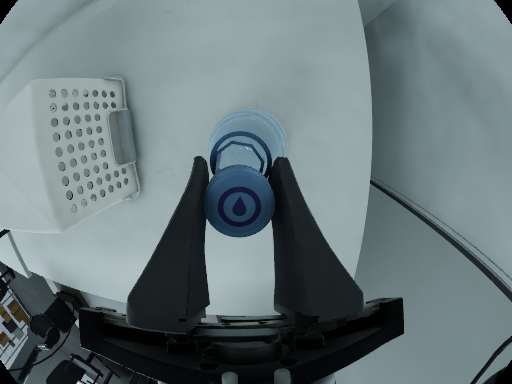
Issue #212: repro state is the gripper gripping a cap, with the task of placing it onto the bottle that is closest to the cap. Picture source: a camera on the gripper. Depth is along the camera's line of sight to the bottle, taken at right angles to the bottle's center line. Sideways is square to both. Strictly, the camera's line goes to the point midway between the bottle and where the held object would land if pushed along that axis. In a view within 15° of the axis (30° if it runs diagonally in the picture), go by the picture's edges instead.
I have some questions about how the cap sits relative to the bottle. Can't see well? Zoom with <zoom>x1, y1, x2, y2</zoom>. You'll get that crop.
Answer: <zoom>150, 90, 330, 270</zoom>
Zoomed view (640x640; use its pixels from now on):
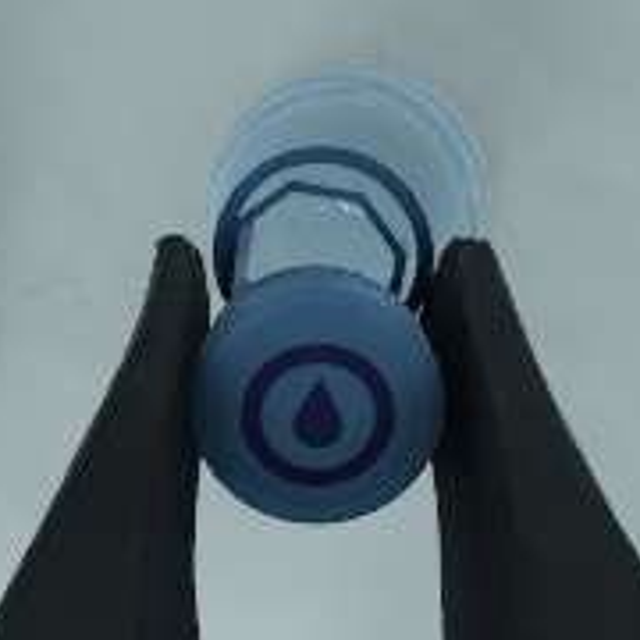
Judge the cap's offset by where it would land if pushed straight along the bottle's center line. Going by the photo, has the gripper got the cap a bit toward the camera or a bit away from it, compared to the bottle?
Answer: A bit away from the camera, 12.5 mm.
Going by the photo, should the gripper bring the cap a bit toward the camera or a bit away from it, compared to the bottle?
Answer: A bit toward the camera, 12.5 mm.
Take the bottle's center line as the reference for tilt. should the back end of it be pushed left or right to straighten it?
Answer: left
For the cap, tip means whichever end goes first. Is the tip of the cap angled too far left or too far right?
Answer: Too far left
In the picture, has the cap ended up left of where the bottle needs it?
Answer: No
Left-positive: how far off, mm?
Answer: -5.8 mm
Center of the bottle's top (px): (311, 274)
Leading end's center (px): (315, 379)
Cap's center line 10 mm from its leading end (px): (317, 407)
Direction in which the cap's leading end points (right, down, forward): [-0.10, -0.32, 0.94]
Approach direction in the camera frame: [0.03, -0.33, 0.94]
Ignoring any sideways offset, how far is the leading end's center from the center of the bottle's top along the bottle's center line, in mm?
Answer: Can't tell exactly from nearly end-on: probably 0 to 8 mm. A side view would help.
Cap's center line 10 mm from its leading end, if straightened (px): (306, 408)
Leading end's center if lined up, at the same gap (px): (309, 278)
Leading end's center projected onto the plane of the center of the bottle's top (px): (317, 372)
